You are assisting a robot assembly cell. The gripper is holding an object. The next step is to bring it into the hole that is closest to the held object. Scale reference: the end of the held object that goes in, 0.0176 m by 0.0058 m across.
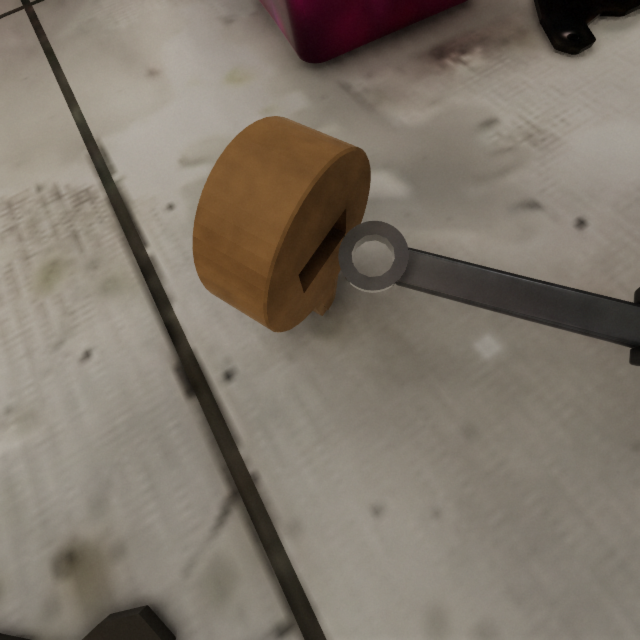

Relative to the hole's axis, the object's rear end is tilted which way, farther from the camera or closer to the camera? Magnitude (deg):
farther, 7°

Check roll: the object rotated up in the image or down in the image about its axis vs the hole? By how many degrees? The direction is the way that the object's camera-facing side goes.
down, 19°

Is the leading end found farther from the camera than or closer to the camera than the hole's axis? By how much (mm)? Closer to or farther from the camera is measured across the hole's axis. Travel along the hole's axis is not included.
closer, 1 mm

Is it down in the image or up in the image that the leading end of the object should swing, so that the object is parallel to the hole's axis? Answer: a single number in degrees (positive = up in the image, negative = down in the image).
13

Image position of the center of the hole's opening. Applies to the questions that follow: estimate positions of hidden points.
(324, 251)

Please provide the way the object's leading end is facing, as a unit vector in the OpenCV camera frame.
[-0.95, -0.27, 0.16]

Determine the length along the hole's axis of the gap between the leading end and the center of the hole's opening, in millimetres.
4 mm

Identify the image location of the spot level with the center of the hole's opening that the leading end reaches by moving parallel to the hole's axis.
(327, 243)
